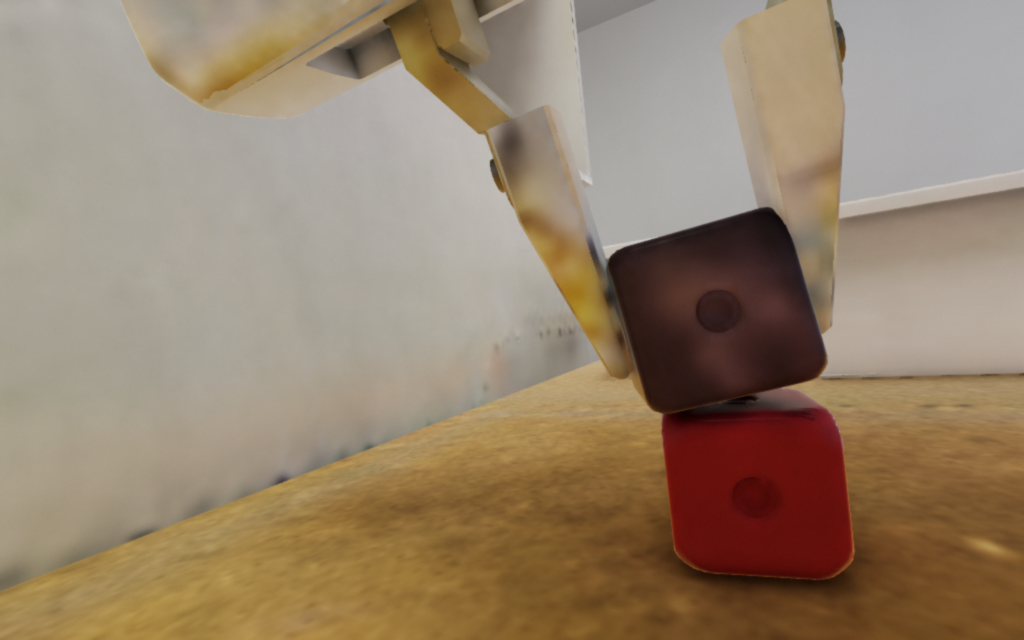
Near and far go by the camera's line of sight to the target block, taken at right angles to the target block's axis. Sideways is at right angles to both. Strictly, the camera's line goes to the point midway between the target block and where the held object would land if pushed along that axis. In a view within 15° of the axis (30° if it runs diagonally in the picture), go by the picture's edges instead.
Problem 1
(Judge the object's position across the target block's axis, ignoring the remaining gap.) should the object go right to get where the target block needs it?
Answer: yes
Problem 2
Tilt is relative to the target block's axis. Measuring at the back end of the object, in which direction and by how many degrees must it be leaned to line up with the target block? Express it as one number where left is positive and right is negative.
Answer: -9°
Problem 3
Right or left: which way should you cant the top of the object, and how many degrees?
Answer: Right, 9 degrees
